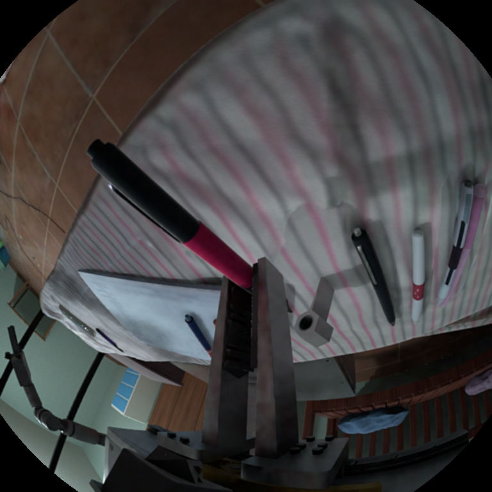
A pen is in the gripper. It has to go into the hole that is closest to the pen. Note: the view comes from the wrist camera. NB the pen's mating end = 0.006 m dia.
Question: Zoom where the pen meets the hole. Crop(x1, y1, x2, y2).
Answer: crop(260, 260, 360, 360)
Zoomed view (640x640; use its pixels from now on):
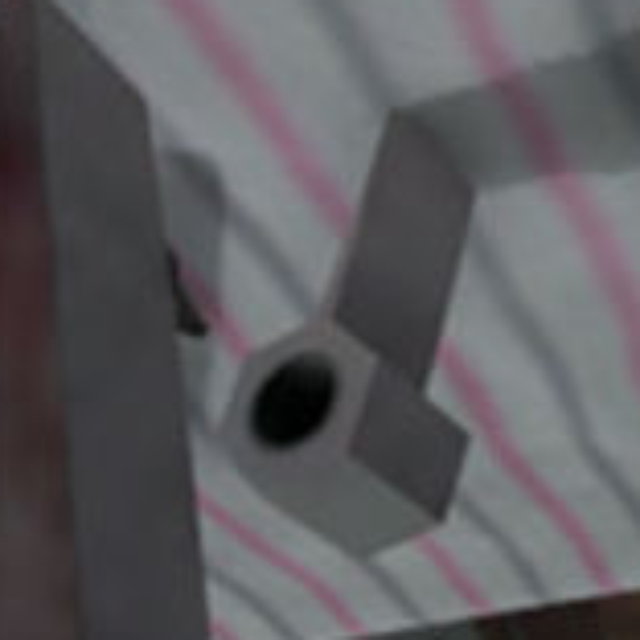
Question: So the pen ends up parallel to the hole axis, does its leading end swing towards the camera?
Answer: Yes
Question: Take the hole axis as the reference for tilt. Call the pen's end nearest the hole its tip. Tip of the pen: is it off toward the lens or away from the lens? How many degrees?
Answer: Away from the lens, 21°
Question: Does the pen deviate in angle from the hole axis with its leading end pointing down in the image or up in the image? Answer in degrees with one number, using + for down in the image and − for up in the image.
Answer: 0
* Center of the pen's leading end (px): x=200, y=329
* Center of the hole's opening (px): x=293, y=402
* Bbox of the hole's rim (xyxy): [252, 358, 334, 446]
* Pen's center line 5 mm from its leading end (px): x=181, y=315
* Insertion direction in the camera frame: [0.71, 0.63, 0.32]
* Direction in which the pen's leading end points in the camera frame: [0.56, 0.54, 0.63]
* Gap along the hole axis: 17.6 mm
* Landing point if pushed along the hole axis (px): x=293, y=400
